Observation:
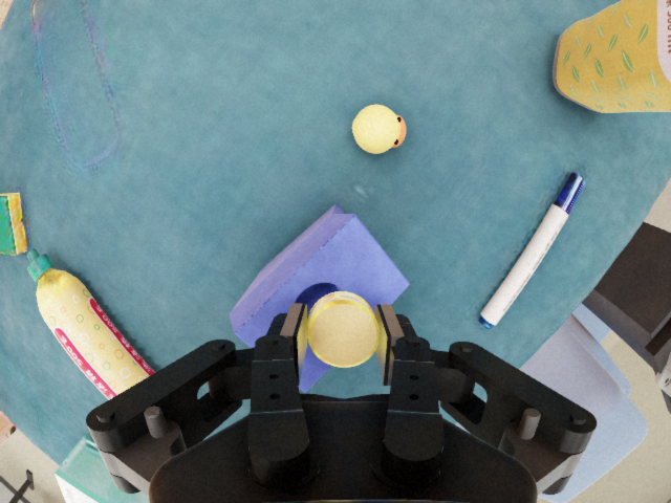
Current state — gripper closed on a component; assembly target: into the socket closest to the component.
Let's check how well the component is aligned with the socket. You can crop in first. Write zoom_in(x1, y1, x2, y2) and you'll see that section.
zoom_in(250, 230, 400, 380)
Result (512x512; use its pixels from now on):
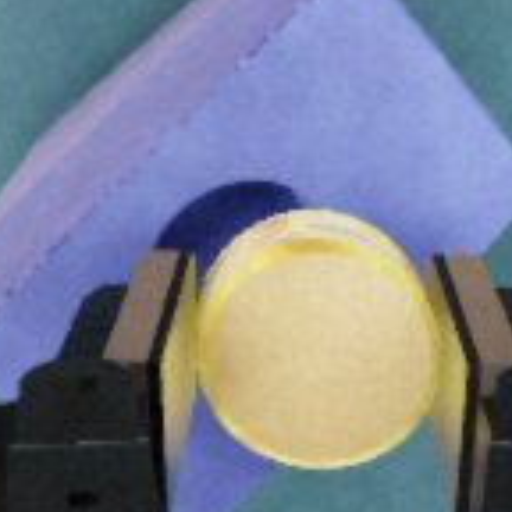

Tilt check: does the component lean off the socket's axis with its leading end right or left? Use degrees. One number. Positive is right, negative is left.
21

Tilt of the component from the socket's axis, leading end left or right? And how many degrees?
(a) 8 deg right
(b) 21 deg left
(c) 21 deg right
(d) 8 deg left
c

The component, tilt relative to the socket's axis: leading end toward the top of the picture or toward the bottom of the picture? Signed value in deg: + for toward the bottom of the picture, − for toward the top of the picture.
6

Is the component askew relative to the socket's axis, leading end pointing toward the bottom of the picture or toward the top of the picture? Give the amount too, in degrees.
6 deg down

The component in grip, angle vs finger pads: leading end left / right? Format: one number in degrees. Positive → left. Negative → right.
0
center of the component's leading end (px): (312, 320)
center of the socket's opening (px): (247, 284)
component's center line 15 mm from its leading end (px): (314, 345)
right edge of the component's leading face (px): (426, 314)
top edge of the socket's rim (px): (247, 178)
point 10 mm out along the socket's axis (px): (269, 302)
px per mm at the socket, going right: 5.9
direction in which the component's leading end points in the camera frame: [0.00, -0.01, 1.00]
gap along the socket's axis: 21.4 mm
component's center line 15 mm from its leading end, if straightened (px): (354, 353)
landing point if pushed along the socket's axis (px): (261, 281)
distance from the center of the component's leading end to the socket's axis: 2.4 mm
